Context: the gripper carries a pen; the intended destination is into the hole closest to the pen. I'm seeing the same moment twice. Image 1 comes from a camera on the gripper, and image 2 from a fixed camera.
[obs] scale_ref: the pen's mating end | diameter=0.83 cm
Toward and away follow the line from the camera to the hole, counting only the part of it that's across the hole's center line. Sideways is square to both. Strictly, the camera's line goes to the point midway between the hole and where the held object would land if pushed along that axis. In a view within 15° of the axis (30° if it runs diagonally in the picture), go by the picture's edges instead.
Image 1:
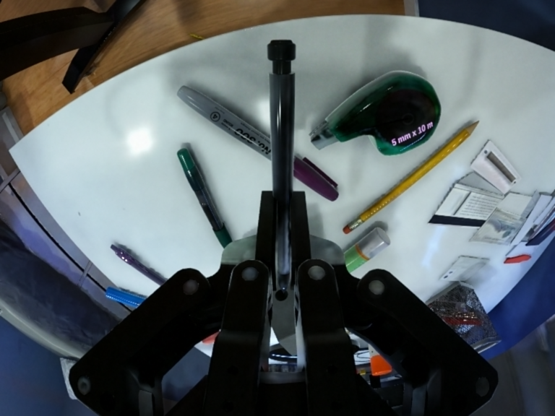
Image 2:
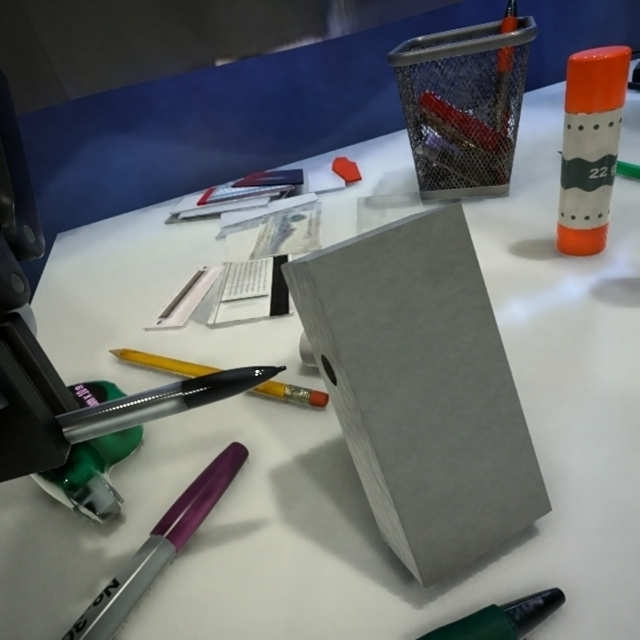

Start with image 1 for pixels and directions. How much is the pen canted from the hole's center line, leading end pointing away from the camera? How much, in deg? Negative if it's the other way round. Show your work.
Leading end at [283, 291]
50 mm back along its center line: [283, 245]
If it were straight, that would be at [259, 247]
The difference has a component of 7.4 px closer to the camera
At about 1.43 px/mm, that's 7.4 / 1.43 = 5.2 mm
Its back end leans asin(5.2 / 50) = 6° that way, so its leading end points farther from the camera
=> +6
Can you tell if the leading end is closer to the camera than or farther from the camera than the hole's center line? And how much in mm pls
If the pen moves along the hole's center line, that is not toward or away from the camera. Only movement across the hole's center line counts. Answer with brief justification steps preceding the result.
Image 1: leading end at [283, 291], hole at [281, 295]
Image 2: leading end at [286, 367], hole at [328, 370]
Let g be the gap along the axis, d the offset away from image 1's camera, and s the offset to the right in image 1
s ≈ 2.5 mm
In image 1 it looks 1.1 mm out along the axis: 0.52 g + 0.85 d - 0.01 s = 1.1
In image 2 it looks 10.5 mm out along the axis: 0.97 g + 0.05 d + 0.22 s = 10.5
Solving: g = 10.5 mm, d = -5.1 mm
=> closer, 5.1 mm
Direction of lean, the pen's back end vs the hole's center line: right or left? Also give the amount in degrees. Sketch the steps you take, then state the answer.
Leading end at [283, 291]
50 mm back along its center line: [283, 245]
If it were straight, that would be at [259, 247]
The difference has a component of 21.8 px right
At about 1.93 px/mm, that's 21.8 / 1.93 = 11.3 mm
Its back end leans asin(11.3 / 50) = 13° that way, so its leading end points left
=> right, 13°
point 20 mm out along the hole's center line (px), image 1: [273, 281]
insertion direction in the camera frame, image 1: [0.27, 0.72, 0.64]
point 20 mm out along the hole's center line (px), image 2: [263, 399]
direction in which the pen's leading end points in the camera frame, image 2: [0.96, -0.26, 0.04]
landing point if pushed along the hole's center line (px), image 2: [319, 352]
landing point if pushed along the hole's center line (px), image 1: [287, 298]
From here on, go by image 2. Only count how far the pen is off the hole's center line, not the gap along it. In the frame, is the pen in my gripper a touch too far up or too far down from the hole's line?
up
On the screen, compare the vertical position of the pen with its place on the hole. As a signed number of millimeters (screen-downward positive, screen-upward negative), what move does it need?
+5.6 mm
